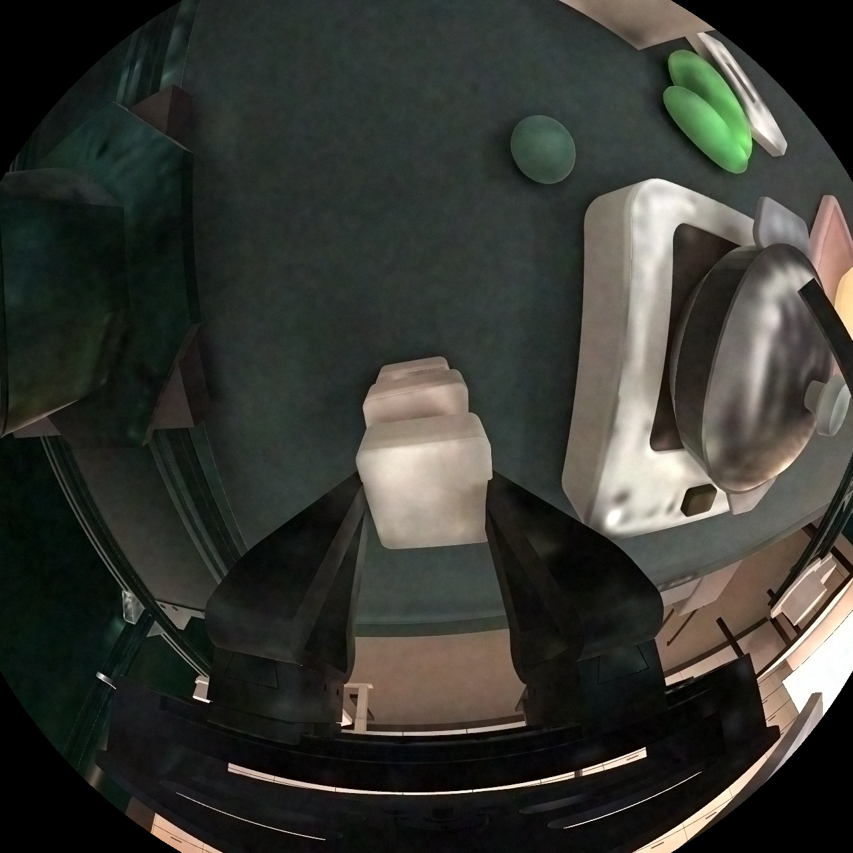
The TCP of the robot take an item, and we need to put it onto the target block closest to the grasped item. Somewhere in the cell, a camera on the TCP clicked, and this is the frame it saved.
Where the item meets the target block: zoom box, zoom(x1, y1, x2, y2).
zoom(310, 300, 510, 500)
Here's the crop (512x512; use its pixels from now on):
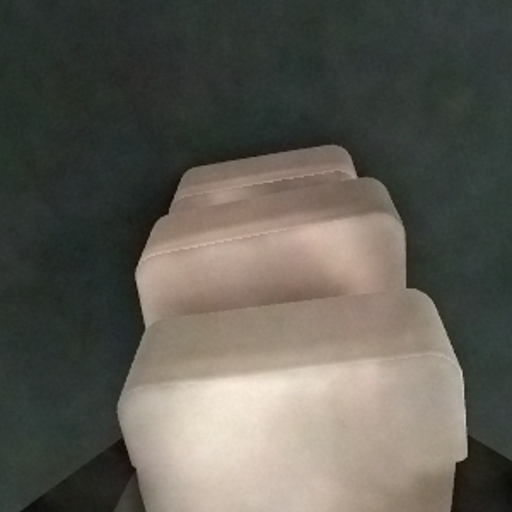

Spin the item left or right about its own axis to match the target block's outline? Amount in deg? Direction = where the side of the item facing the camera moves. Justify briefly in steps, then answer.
Across its leading end, its midline runs from (168, 448) to (443, 412)
Matched to the target block, that would run from (168, 450) to (443, 411)
So it's rolled about 1° right
Final answer: 1° left

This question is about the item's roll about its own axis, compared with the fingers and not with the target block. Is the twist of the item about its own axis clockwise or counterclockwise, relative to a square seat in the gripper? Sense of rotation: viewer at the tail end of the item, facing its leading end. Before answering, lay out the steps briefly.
Across its leading end, its midline runs from (168, 448) to (443, 412)
Square in the fingers, that would run from (165, 434) to (443, 427)
So it's rolled about 7° counterclockwise
Final answer: counterclockwise

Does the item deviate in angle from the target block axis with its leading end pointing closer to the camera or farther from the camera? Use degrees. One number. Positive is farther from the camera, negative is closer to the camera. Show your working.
If it were straight, the item would be seen about 32° from end-on
It's seen about 30° from end-on
Its tail end leans 32 - 30 = 2° closer to the camera, so its leading end points farther from the camera
Final answer: +2

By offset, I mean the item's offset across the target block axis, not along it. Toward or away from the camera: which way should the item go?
Toward the camera

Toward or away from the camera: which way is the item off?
Away from the camera

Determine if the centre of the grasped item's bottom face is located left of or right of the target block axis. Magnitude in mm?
3.0 mm right

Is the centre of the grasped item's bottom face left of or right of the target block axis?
right

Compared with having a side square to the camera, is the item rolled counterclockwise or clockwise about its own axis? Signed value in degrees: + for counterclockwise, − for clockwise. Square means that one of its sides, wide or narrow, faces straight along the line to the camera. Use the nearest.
+6

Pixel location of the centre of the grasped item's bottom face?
(305, 431)

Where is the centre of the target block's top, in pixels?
(281, 351)

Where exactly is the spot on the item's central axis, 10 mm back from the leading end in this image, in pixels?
(306, 469)

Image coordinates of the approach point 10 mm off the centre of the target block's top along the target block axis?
(282, 382)

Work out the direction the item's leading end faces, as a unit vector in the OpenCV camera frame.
[-0.01, -0.39, 0.92]

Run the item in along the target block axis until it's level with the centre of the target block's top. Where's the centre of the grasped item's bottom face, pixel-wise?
(301, 381)
